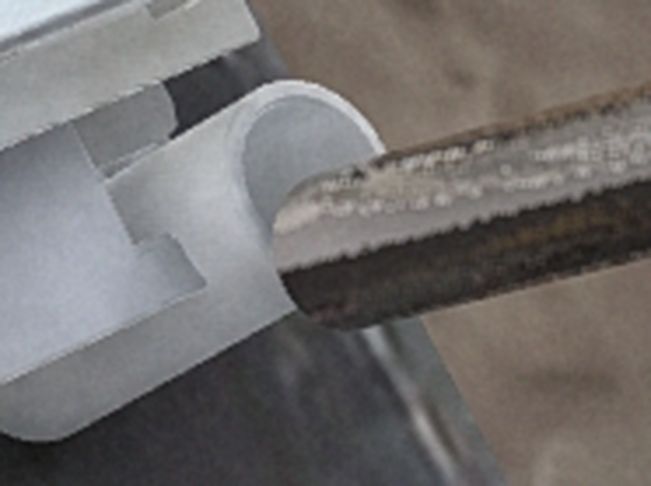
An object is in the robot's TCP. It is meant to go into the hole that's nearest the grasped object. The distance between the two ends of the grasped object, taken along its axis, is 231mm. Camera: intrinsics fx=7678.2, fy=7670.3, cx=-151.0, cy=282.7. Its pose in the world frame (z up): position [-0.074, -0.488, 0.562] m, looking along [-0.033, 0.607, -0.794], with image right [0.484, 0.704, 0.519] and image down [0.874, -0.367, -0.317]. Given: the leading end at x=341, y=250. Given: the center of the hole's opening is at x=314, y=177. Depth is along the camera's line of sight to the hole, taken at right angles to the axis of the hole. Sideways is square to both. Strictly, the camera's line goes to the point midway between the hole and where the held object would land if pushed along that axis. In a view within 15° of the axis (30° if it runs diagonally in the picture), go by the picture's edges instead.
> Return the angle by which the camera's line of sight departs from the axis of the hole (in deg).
40.8
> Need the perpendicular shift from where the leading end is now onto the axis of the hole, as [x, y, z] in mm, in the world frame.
[-7.4, 4.4, 0.0]
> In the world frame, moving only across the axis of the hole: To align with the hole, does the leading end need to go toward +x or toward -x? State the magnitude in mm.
7 mm -x
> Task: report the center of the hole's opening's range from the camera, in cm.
73.9 cm
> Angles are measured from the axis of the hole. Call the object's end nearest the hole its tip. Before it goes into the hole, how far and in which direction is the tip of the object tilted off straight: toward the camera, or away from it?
7.9° away from the camera
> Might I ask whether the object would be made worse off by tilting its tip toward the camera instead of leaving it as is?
No
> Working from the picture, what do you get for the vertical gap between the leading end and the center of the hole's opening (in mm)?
3
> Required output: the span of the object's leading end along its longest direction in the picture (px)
163
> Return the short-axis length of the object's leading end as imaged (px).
135
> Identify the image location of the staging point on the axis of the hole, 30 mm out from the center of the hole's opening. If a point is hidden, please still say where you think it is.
x=497, y=71
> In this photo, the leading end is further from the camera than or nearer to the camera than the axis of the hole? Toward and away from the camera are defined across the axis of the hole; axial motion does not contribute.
nearer
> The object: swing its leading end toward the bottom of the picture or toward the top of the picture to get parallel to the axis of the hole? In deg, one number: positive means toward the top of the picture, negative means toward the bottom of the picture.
-7.9
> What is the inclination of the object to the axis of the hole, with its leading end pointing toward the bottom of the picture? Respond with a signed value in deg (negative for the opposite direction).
-7.9
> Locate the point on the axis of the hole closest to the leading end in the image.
x=334, y=165
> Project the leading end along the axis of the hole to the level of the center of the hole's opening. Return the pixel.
x=321, y=261
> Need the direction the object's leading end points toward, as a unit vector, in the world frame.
[-0.14, 0.13, -0.98]
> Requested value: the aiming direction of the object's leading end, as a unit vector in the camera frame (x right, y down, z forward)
[-0.48, 0.14, 0.86]
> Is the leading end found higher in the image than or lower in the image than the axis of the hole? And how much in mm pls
7 mm lower
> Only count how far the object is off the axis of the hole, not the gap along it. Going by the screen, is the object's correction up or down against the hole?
The correction is up on the screen.
